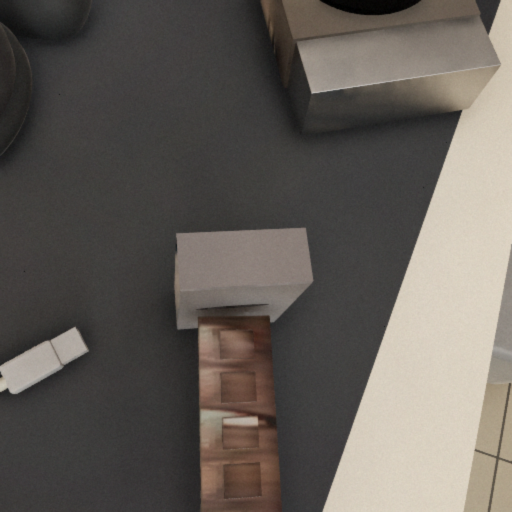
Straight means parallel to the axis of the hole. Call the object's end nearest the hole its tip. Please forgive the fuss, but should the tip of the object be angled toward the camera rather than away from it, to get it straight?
Yes
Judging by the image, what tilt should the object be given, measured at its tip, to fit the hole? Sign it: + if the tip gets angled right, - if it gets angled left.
-3.1°
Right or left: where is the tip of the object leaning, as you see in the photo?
right
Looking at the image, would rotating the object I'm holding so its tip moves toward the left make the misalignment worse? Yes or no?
No
